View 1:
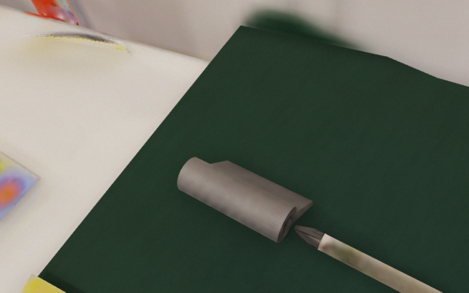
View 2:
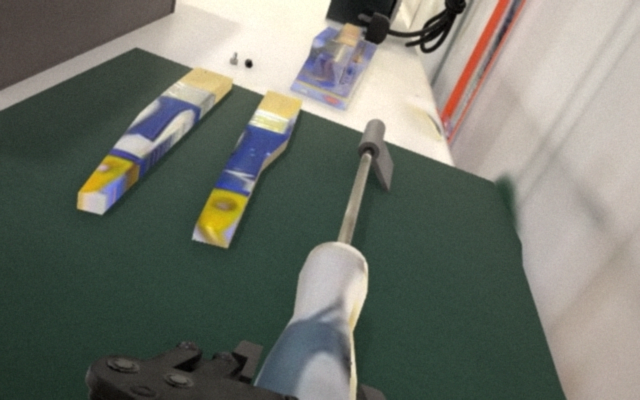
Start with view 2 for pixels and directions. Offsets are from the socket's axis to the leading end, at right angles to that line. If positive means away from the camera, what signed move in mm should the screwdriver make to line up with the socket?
+1.6 mm

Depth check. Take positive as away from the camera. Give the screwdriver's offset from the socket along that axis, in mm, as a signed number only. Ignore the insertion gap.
-1.6

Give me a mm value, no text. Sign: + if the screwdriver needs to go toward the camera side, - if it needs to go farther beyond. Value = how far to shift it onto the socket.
-1.6
